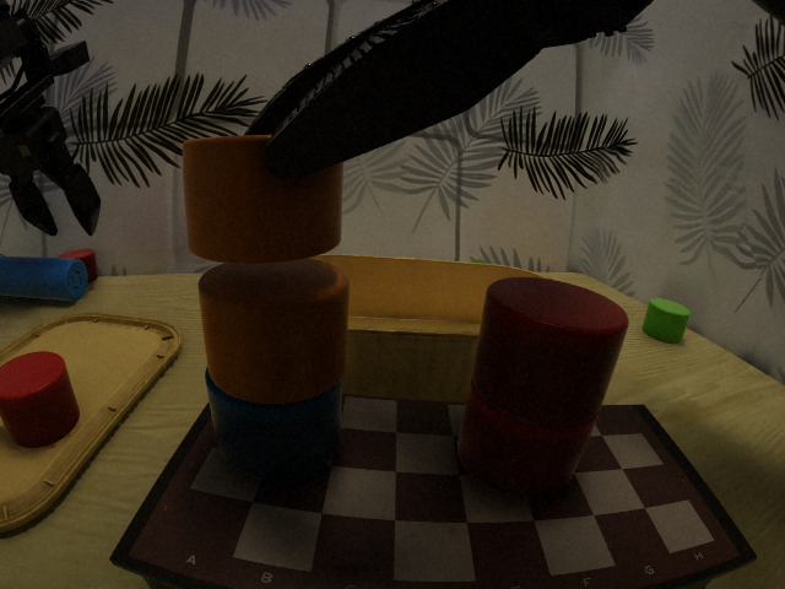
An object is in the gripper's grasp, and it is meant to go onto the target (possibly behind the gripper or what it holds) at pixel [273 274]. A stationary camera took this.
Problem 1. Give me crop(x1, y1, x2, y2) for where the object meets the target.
crop(190, 50, 460, 320)
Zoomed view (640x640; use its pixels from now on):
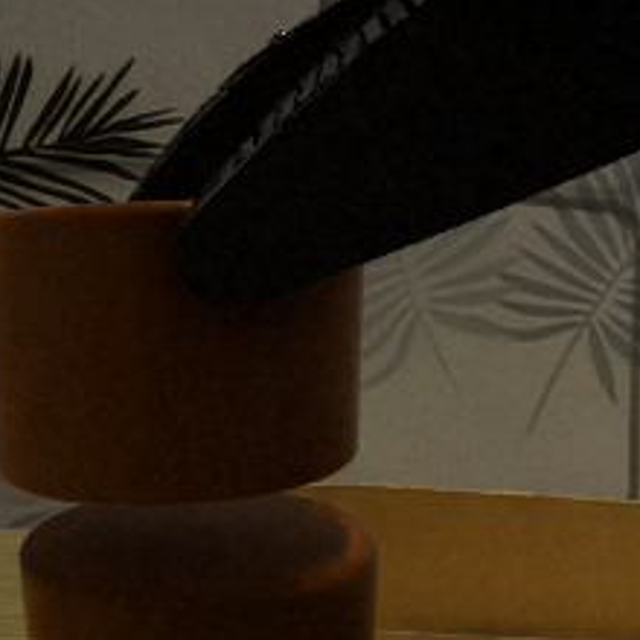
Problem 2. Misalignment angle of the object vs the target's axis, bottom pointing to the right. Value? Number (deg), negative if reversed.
1
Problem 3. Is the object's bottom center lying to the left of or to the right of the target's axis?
Left
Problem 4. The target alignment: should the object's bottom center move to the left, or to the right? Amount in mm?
3.1 mm right
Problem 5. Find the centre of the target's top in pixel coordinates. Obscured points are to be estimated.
(198, 531)
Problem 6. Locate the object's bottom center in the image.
(176, 457)
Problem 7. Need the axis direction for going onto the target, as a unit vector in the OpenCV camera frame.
[-0.08, 0.94, 0.34]
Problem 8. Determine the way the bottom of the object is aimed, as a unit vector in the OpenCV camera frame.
[-0.06, 0.93, 0.36]
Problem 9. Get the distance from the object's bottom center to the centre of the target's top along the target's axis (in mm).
11.0
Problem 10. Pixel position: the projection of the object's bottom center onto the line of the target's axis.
(197, 459)
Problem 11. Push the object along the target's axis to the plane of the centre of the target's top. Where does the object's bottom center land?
(177, 528)
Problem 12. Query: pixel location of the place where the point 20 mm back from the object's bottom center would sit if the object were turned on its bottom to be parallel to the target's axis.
(177, 321)
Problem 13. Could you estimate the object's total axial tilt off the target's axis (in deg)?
2
